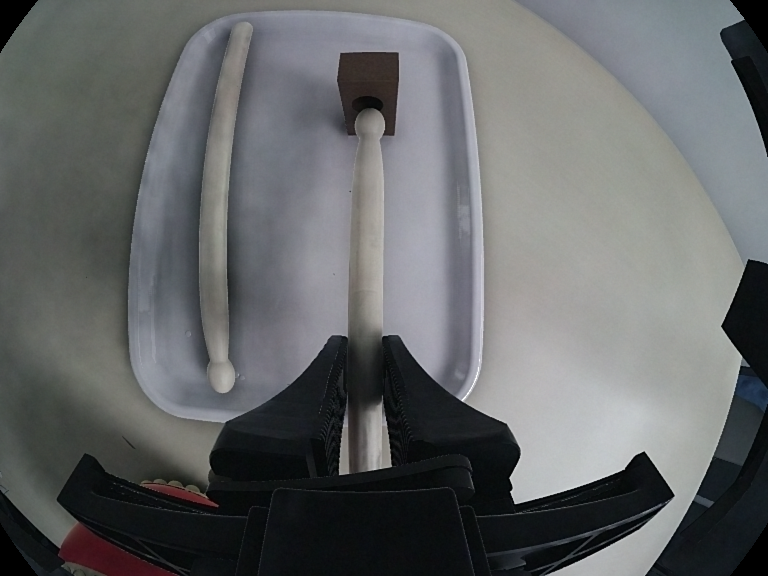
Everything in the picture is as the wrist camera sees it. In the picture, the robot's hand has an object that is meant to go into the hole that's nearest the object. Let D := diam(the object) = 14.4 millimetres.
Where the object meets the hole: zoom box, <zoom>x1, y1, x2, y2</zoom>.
<zoom>280, 60, 430, 210</zoom>
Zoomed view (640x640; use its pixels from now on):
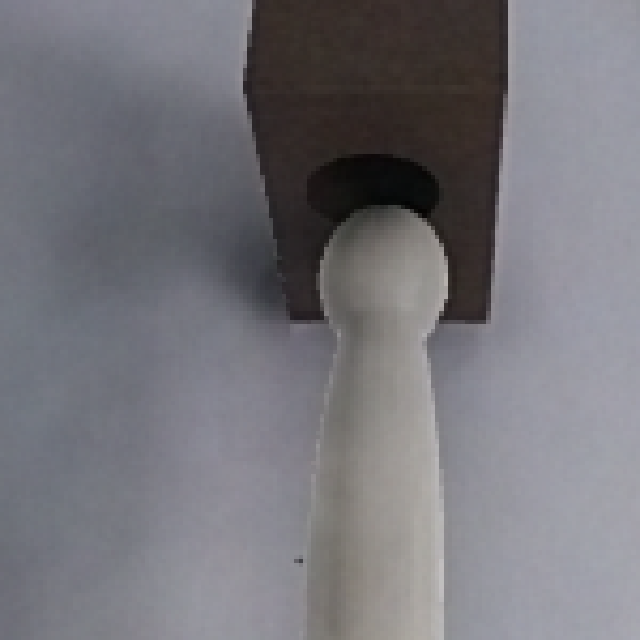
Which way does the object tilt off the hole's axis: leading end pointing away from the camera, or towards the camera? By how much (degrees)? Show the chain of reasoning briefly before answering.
If it were straight, the object would be seen about 55° from end-on
It's seen about 52° from end-on
Its back end leans 55 - 52 = 3° towards the camera, so its leading end points away from the camera
Final answer: Away, 3°
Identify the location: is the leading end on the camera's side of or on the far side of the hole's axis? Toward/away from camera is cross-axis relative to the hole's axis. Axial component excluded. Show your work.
Leading end at (386, 214), hole at (373, 193)
Gap along the axis ≈ 0.8 mm
Pushed straight in, it lands at (386, 208)
Its miss has a component of 15.5 px away from the camera
Scale that way ≈ 4.82 px/mm
Offset = 15.5 / 4.82 = 3.2 mm
Final answer: Far side
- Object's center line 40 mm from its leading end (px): (376, 514)
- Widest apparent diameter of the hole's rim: 136 px
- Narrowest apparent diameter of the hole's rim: 75 px
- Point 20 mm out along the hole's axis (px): (366, 338)
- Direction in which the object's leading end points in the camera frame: [0.01, -1.00, 0.10]
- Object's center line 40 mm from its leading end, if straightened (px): (374, 523)
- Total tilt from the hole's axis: 4°
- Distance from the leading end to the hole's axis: 3.6 mm
